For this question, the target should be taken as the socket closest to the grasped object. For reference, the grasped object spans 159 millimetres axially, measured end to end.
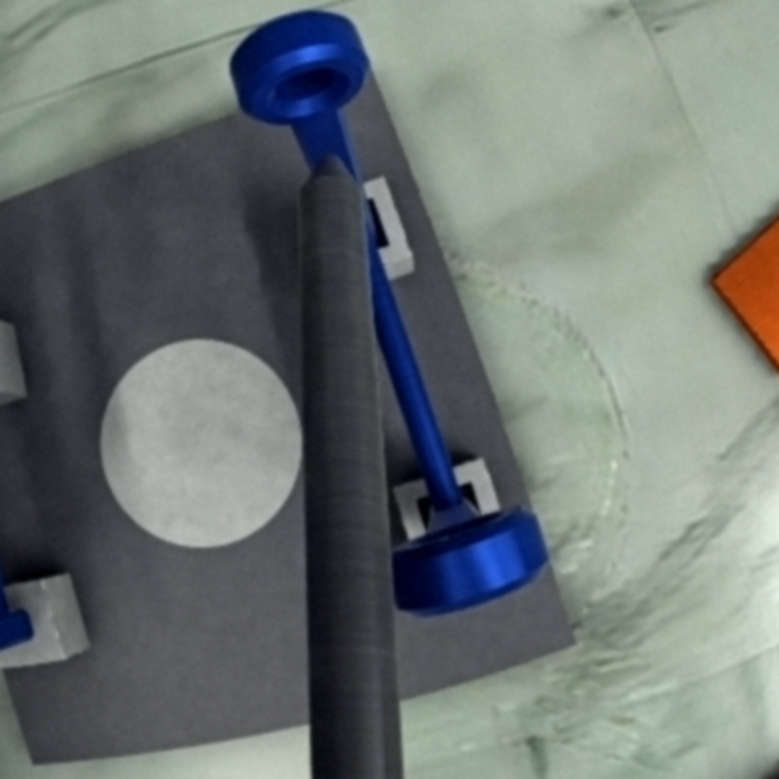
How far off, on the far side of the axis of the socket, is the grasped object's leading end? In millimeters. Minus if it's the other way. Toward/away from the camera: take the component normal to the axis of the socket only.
0

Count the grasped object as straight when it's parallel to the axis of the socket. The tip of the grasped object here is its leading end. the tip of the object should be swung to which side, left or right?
left

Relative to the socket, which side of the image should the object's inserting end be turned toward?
Left

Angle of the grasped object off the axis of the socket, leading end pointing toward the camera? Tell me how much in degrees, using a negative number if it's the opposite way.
-20.9

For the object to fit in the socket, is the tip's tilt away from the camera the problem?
Yes

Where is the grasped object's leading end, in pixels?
[328, 160]

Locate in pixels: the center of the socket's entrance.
[308, 93]

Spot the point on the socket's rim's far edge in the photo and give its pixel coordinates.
[314, 111]

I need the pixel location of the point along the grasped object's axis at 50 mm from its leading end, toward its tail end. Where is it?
[340, 396]

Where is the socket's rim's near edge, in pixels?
[301, 74]

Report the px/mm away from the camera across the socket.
2.4

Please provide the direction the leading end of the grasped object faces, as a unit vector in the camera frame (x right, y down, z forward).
[-0.02, -0.77, 0.64]

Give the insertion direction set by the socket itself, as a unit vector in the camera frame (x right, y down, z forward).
[-0.29, -0.89, 0.35]

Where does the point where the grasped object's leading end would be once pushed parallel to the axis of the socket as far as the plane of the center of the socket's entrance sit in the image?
[305, 93]
